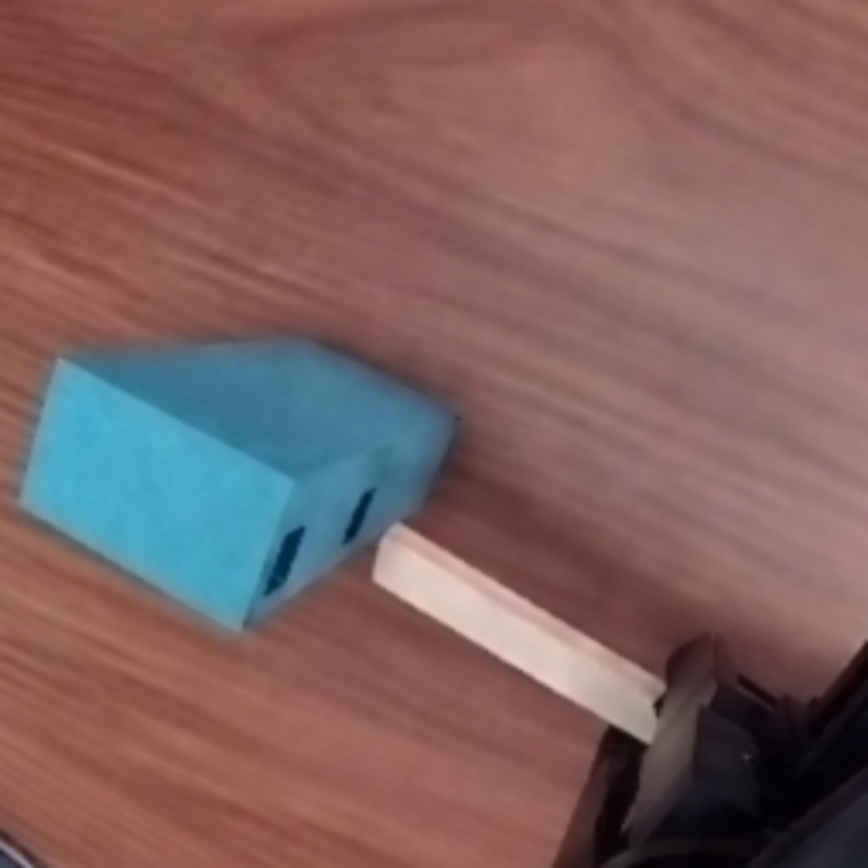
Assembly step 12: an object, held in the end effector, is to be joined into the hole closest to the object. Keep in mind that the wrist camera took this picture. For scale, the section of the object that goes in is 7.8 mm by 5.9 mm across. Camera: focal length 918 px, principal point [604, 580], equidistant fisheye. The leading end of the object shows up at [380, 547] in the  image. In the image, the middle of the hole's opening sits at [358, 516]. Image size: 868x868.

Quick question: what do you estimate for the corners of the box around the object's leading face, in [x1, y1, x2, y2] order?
[362, 519, 397, 575]

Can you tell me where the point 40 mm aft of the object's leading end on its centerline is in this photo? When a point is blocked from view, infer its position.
[621, 691]

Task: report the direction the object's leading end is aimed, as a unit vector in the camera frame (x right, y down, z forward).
[-0.86, -0.51, -0.05]

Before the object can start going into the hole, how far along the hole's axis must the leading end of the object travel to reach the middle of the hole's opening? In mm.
6 mm

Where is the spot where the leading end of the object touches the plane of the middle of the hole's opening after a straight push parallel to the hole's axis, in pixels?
[343, 528]

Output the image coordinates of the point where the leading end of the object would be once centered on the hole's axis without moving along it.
[393, 534]

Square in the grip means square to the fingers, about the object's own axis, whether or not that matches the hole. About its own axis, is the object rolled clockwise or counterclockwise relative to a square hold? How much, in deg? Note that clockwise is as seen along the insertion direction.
Unclear from this view: somewhere between 16 deg clockwise and 14 deg counterclockwise. I'd look again from closer, or from another side.

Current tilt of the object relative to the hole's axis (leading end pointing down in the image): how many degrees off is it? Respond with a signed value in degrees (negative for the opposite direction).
-4

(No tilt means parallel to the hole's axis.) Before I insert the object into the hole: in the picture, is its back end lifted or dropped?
Dropped

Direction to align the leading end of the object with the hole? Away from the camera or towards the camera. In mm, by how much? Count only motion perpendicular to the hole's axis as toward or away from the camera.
Hard to tell from this view: somewhere between 0 mm and 10 mm away. A closer look or another angle would help.

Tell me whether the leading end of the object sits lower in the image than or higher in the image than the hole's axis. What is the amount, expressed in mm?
Lower, 3 mm

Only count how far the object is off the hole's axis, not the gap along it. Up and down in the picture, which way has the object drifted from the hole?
Down

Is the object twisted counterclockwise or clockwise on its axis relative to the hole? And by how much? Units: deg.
Unclear from this view: somewhere between 1 deg clockwise and 28 deg counterclockwise. A closer look or another angle would help.
